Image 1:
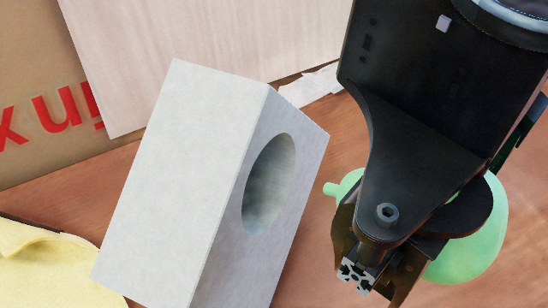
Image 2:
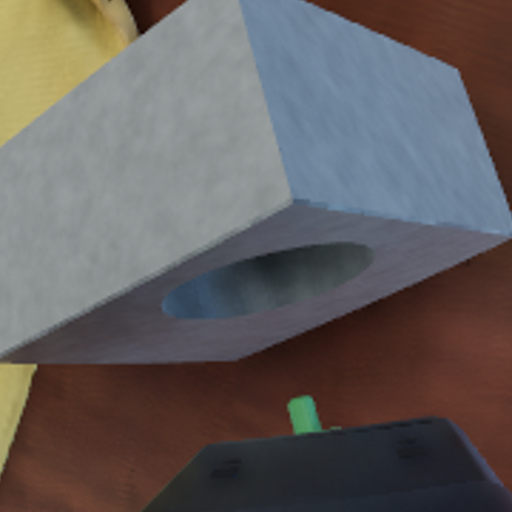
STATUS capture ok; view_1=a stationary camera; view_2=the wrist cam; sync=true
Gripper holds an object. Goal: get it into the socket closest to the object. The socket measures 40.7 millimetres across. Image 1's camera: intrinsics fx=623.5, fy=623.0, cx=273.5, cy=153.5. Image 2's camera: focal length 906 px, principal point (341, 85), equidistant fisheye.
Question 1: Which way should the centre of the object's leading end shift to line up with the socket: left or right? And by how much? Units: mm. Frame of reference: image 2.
Right, 0.2 mm
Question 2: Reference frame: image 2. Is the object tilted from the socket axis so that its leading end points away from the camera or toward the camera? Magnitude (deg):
Away, 6°
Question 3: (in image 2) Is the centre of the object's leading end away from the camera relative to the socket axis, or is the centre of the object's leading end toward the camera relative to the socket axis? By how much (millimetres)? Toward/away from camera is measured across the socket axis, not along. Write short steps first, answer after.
Image 2: leading end at (299, 398), socket at (269, 284)
Image 1: leading end at (324, 187), socket at (270, 184)
Let g be the gap along the axis, d the offset away from image 2's camera, and s the offset to the right in image 2
s ≈ -0.2 mm
In image 2 it looks 20.0 mm out along the axis: 0.97 g + 0.25 d = 20.0
In image 1 it looks -5.4 mm across the axis (down is positive): 0.64 d - 0.77 s = -5.4
Solving: g = 22.9 mm, d = -8.7 mm
=> Toward, 8.7 mm
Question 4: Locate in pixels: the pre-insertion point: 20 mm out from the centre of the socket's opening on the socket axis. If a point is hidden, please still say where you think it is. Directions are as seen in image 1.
(318, 201)
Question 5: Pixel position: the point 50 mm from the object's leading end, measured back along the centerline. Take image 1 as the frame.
(467, 225)
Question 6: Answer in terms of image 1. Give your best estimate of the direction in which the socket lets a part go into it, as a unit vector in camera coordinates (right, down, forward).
[-0.87, -0.28, 0.41]
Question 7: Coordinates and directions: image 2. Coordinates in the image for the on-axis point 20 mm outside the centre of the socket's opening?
(297, 388)
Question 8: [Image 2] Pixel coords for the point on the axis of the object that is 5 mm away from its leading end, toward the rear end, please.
(306, 426)
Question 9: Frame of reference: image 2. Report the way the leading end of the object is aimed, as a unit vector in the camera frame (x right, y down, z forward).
[-0.27, -0.81, 0.52]
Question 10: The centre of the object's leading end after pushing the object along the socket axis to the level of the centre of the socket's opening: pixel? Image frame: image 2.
(265, 273)
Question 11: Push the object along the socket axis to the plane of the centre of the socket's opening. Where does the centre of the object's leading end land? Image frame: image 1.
(268, 168)
